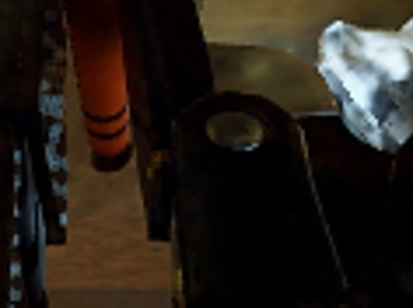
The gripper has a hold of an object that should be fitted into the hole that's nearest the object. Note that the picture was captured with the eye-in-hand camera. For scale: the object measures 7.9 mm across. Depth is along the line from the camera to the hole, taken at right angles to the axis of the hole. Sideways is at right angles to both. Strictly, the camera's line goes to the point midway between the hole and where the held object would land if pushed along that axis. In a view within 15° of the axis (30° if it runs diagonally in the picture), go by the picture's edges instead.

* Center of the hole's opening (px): [109, 151]
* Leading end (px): [108, 138]
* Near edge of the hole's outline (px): [119, 169]
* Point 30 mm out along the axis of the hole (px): [68, 80]
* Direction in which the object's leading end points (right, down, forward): [0.10, 0.50, 0.86]
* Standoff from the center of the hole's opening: 15 mm
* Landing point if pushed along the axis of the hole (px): [126, 169]
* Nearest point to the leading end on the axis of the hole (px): [90, 118]
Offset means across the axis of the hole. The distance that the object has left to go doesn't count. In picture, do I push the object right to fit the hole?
No
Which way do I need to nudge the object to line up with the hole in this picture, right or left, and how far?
Left, 1 mm
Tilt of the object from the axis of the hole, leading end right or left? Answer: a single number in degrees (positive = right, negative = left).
-9
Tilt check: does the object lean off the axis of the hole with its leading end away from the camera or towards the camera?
Away
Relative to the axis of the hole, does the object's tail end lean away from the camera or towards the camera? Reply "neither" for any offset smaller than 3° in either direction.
Towards
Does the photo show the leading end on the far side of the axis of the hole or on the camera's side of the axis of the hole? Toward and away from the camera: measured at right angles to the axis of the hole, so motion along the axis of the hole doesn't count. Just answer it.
Camera's side
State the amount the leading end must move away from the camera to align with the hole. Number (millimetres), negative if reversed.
5
